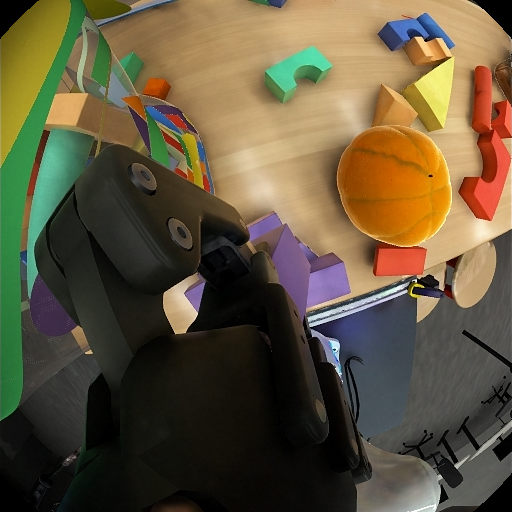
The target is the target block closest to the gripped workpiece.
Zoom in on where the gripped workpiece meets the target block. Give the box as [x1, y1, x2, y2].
[180, 150, 350, 320]
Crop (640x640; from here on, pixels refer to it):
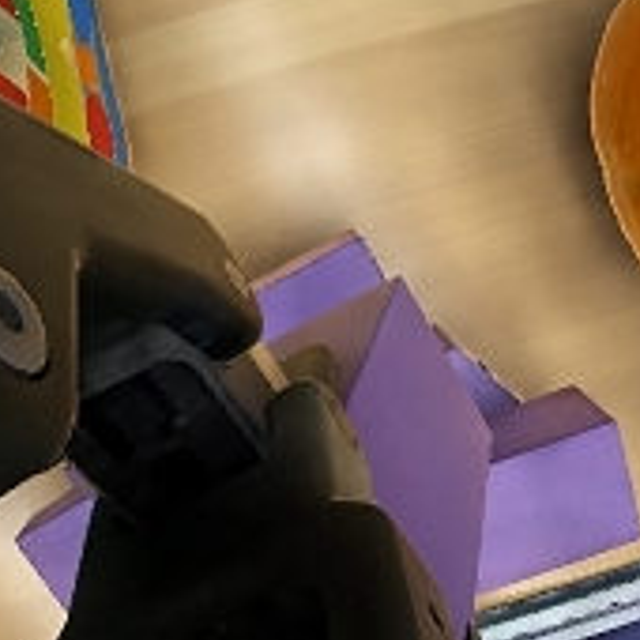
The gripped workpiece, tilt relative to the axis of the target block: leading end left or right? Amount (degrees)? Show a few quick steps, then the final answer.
Leading end at (284, 431)
10 mm back along its center line: (271, 456)
If it were straight, that would be at (283, 447)
The difference has a component of 12.7 px left
At about 5.24 px/mm, that's 12.7 / 5.24 = 2.4 mm
Its rear end leans asin(2.4 / 10) = 14° that way, so its leading end points right
So: right, 14 deg
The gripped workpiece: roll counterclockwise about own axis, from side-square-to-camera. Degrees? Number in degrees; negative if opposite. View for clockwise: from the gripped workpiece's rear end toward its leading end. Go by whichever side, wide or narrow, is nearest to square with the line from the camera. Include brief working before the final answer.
Across its leading end, its midline runs from (235, 357) to (330, 501)
Square to the camera, that would run from (205, 389) to (363, 474)
So it's rolled about 33° clockwise
So: -33
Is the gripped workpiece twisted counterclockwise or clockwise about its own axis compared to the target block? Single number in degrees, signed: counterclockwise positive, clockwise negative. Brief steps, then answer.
Across its leading end, its midline runs from (235, 357) to (330, 501)
Matched to the target block, that would run from (238, 356) to (327, 502)
So it's rolled about 2° counterclockwise
So: +2
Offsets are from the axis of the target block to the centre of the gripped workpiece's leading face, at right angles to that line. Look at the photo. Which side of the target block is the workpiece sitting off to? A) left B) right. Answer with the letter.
B
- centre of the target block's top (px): (278, 353)
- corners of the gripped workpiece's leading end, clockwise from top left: (100, 429), (401, 272), (493, 433), (192, 556)
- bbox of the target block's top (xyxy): [135, 232, 423, 466]
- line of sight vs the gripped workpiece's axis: 32 deg
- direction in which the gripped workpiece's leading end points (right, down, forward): [0.25, -0.43, 0.87]
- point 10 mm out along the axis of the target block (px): (278, 360)
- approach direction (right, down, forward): [0.01, -0.26, 0.97]
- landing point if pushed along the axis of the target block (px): (287, 349)
